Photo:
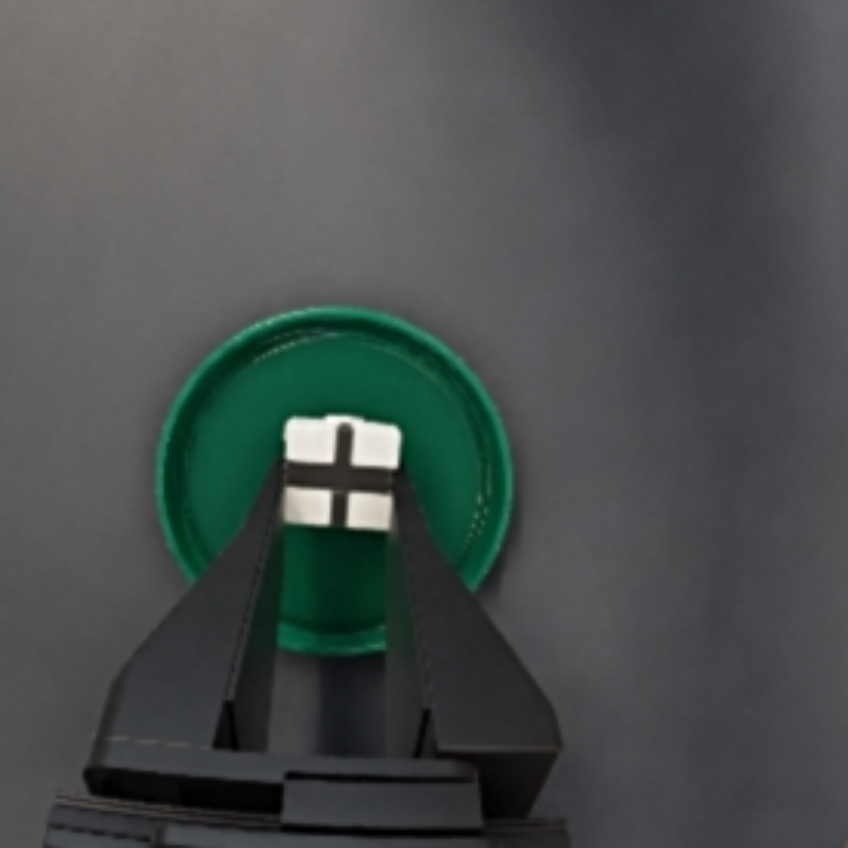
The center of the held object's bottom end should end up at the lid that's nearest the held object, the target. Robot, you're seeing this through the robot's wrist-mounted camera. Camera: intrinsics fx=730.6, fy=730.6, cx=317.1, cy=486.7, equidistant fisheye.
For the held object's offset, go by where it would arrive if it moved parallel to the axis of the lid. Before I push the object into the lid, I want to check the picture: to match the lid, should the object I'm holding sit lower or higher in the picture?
lower
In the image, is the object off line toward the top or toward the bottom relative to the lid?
Toward the top
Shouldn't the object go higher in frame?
No
